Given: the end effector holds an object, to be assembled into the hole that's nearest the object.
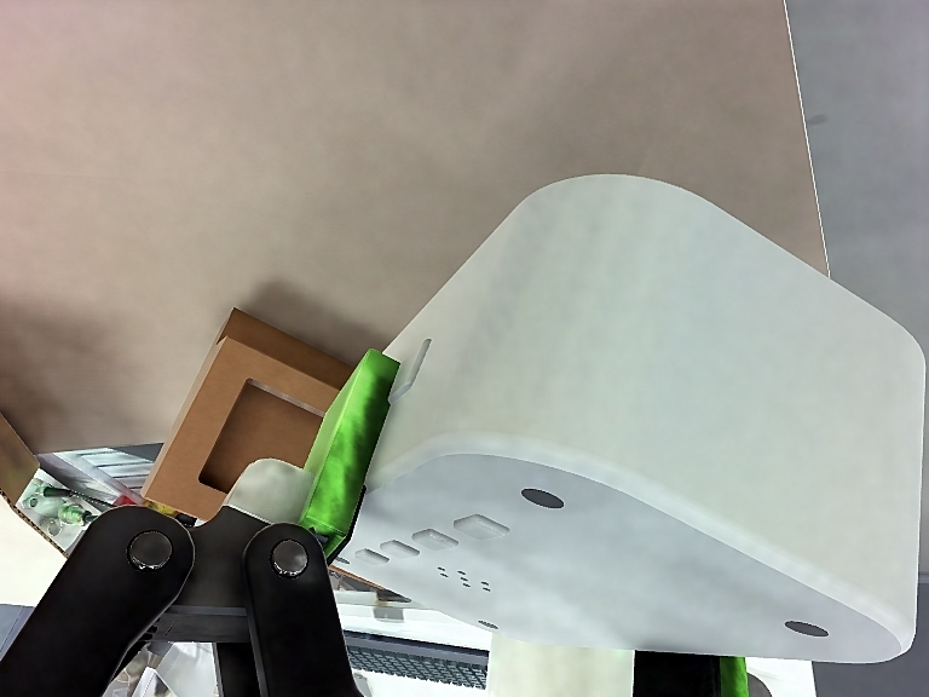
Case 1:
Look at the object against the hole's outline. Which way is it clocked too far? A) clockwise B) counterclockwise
A

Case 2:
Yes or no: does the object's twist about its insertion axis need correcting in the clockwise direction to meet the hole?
No

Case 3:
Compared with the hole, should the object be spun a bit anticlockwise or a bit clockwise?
anticlockwise

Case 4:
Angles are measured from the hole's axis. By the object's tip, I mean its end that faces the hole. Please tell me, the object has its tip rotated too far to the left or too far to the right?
Too far to the right.

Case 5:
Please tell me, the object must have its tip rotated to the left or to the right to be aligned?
To the left.

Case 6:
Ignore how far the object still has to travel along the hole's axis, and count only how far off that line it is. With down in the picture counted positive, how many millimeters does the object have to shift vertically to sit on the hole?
-14 mm

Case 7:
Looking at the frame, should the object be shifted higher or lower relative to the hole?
Higher

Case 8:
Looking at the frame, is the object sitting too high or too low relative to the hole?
Too low

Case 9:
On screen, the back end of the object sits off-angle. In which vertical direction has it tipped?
Up

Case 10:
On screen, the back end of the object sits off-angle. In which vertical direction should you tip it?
Down

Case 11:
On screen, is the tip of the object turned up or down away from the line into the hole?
down

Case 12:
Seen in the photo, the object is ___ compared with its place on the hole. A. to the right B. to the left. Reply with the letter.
A

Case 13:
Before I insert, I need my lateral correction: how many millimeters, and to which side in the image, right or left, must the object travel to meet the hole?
6 mm, left
